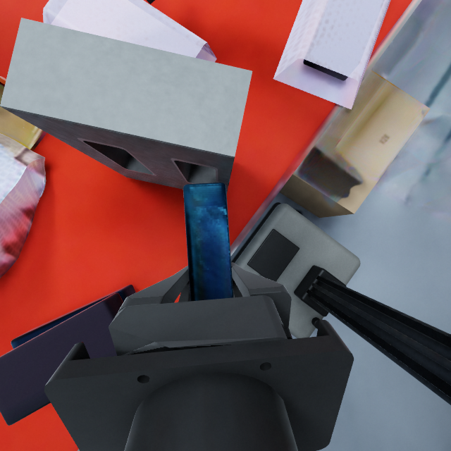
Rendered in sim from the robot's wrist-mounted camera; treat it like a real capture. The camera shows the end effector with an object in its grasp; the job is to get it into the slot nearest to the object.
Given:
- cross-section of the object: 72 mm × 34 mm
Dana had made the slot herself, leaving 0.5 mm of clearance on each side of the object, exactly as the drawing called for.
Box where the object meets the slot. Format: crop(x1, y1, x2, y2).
crop(50, 100, 280, 330)
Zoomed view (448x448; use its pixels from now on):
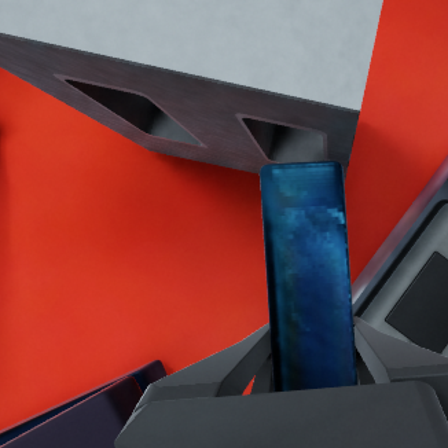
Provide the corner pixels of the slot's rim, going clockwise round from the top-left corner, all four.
x=239, y=116, x=322, y=133, x=324, y=171, x=268, y=159
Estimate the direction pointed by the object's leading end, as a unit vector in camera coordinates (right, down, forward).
[-0.07, -1.00, 0.00]
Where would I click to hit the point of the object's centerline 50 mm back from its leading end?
x=311, y=278
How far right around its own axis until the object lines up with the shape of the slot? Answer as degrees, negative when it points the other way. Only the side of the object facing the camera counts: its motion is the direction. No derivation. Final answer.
-1
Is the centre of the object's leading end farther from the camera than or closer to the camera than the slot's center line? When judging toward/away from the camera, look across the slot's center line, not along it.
Closer
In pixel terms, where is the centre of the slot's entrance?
x=290, y=149
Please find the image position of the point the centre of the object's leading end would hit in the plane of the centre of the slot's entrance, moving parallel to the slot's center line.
x=310, y=148
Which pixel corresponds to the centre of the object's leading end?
x=304, y=177
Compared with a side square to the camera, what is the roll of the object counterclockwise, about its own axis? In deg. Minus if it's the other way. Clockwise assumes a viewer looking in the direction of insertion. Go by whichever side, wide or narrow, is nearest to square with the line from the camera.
2
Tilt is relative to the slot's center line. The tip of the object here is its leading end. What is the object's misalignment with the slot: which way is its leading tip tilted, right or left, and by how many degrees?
Left, 15 degrees
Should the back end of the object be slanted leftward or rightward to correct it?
It should be slanted leftward.
